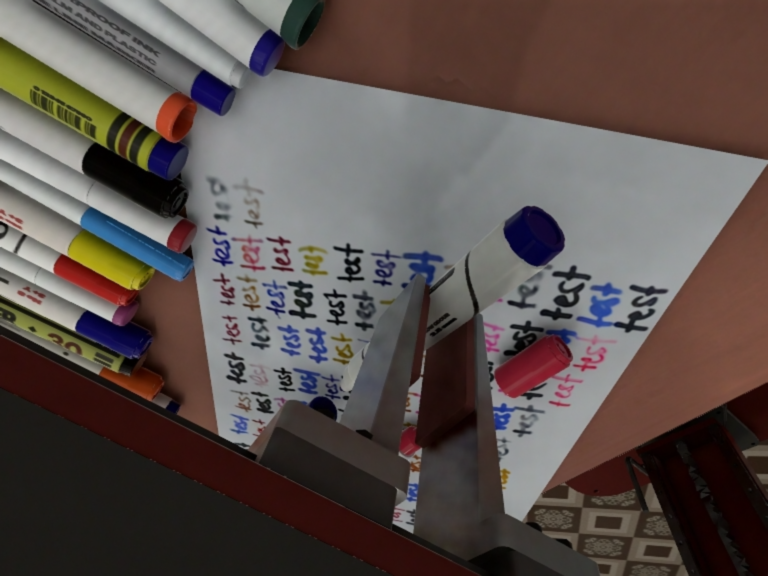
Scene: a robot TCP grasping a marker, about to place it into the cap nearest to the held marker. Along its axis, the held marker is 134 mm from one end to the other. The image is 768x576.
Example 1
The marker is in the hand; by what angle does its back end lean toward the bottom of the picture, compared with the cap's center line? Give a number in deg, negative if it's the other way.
0

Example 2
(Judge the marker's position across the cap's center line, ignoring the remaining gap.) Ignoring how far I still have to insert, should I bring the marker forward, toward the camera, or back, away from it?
I should bring it forward.

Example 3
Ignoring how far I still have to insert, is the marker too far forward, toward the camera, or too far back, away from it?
It's too far back.

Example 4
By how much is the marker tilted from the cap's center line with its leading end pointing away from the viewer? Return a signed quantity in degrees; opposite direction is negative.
+16

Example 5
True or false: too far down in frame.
False
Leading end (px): (340, 389)
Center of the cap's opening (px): (324, 410)
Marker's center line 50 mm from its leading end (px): (388, 351)
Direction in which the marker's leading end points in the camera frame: [-0.46, 0.48, 0.75]
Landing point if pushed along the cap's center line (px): (323, 403)
